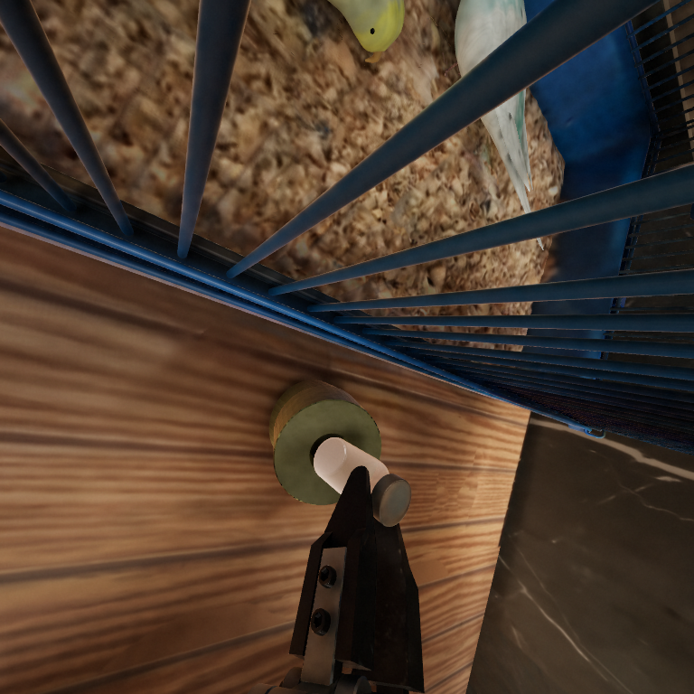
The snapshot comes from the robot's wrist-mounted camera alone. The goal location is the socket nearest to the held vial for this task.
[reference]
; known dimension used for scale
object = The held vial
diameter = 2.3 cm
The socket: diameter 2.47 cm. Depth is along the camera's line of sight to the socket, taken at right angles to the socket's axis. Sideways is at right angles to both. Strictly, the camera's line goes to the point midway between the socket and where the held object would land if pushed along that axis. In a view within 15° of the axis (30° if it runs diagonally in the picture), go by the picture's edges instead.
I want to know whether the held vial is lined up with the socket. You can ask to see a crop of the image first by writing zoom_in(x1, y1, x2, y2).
zoom_in(290, 410, 440, 560)
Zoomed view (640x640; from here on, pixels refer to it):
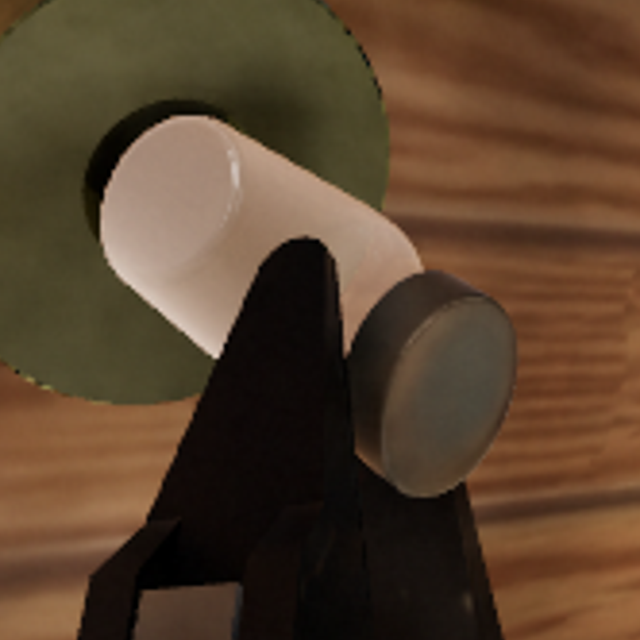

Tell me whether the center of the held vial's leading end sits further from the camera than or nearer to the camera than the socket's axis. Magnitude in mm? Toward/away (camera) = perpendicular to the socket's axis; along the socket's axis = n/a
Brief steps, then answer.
Leading end at (170, 197), socket at (171, 185)
Gap along the axis ≈ 5.7 mm
Pushed straight in, it lands at (162, 177)
Its miss has a component of 11.1 px nearer to the camera
Scale that way ≈ 6.63 px/mm
Offset = 11.1 / 6.63 = 1.7 mm
Answer: Nearer, 1.7 mm

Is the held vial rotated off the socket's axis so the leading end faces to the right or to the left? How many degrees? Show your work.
Leading end at (170, 197)
50 mm back along its center line: (442, 388)
If it were straight, that would be at (274, 458)
The difference has a component of 187.1 px to the right
At about 10.51 px/mm, that's 187.1 / 10.51 = 17.8 mm
Its back end leans asin(17.8 / 50) = 21° that way, so its leading end points to the left
Answer: Left, 21°
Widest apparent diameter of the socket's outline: 183 px
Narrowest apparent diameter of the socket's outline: 161 px
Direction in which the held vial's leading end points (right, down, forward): [-0.59, -0.06, 0.80]
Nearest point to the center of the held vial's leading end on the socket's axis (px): (179, 205)
